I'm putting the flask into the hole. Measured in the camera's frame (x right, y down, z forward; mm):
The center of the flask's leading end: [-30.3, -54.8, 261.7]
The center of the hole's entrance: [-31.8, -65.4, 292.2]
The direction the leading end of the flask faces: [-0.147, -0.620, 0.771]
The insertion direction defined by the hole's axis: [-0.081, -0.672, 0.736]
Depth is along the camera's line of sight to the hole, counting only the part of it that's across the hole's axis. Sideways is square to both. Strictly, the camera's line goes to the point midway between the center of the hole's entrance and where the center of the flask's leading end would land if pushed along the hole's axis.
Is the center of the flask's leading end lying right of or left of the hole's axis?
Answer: Left

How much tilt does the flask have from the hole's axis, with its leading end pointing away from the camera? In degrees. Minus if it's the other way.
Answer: 4

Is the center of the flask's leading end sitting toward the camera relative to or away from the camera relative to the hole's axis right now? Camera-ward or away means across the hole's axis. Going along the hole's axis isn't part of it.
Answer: Toward
